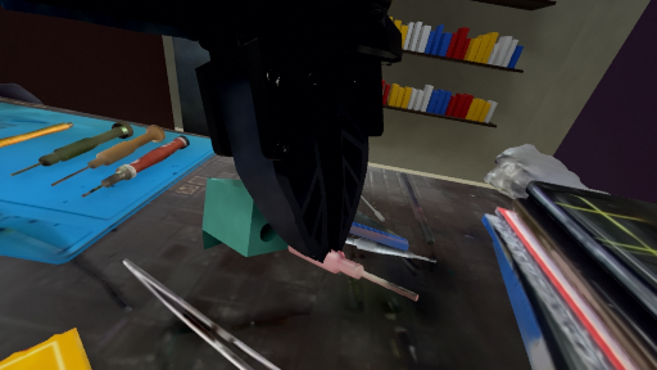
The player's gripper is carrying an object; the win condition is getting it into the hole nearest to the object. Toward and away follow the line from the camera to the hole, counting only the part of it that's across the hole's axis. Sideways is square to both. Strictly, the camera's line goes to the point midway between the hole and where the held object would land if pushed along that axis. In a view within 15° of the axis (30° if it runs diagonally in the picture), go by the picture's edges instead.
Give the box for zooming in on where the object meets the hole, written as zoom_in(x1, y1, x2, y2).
zoom_in(230, 200, 370, 340)
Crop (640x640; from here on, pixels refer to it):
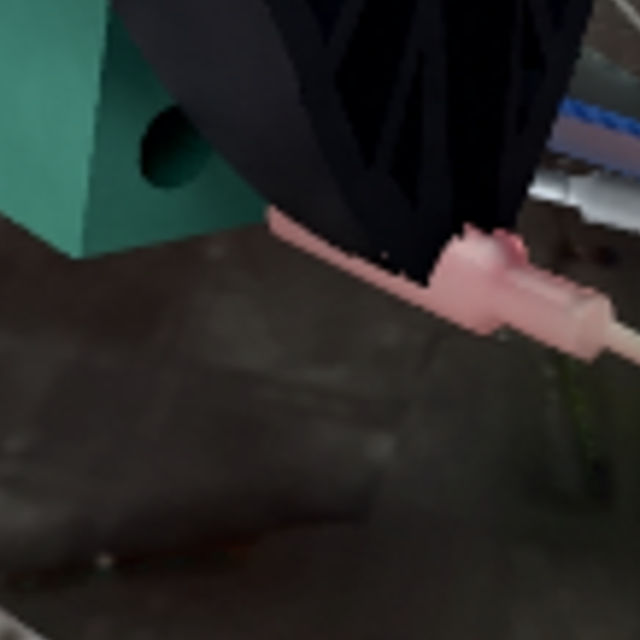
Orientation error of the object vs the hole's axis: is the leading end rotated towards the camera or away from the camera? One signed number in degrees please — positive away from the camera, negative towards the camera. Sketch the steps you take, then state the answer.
If it were straight, the object would be seen about 46° from end-on
It's seen about 48° from end-on
Its rear end leans 48 - 46 = 2° away from the camera, so its leading end points towards the camera
So: -2
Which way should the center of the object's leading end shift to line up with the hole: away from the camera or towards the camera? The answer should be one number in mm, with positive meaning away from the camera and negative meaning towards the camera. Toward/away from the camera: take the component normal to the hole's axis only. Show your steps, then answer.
Leading end at [300, 197], hole at [177, 146]
Gap along the axis ≈ 17.3 mm
Pushed straight in, it lands at [210, 156]
Its miss has a component of 33.9 px away from the camera
Scale that way ≈ 6.2 px/mm
Offset = 33.9 / 6.2 = 5.5 mm
So: -5.5
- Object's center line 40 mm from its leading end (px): [591, 326]
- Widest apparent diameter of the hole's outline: 93 px
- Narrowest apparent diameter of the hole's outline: 69 px
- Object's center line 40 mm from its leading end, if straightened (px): [585, 327]
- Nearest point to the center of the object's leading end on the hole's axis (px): [268, 187]
